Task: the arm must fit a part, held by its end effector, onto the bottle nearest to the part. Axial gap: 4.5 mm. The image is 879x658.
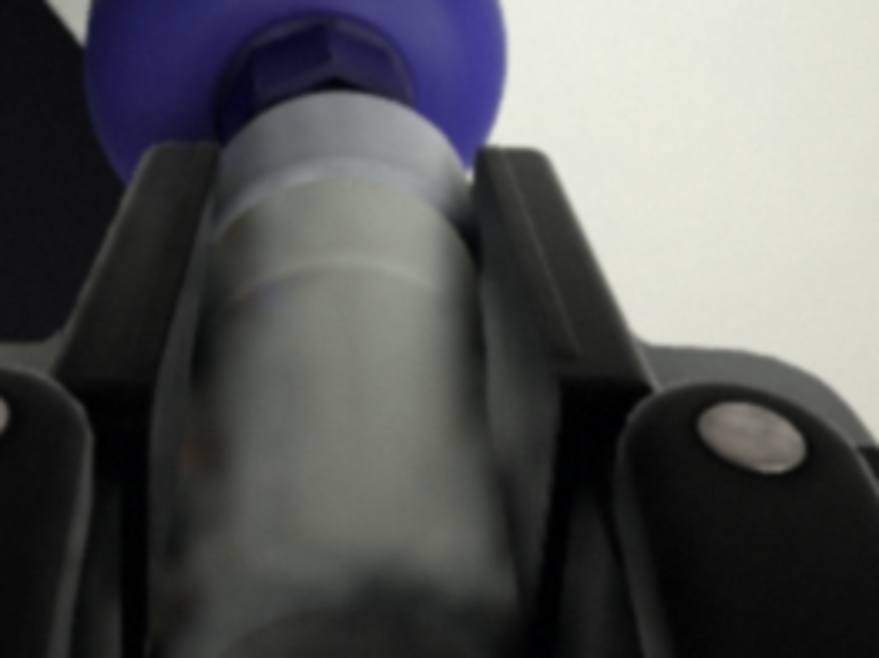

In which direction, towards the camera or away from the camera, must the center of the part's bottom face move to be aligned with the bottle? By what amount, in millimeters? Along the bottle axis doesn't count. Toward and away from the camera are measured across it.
Towards, 3.7 mm

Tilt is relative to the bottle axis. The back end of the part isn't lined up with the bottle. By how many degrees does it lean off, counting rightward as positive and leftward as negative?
-7°

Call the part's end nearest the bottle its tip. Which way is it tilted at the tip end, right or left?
right

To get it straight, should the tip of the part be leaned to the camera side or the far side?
Lean it 3° to the camera side.

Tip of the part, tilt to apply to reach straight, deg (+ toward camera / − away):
3°
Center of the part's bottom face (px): (339, 213)
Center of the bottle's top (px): (328, 156)
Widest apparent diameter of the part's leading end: 268 px
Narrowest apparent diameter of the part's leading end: 237 px
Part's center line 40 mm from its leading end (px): (339, 545)
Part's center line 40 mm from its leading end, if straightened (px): (431, 546)
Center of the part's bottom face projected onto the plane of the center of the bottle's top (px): (333, 190)
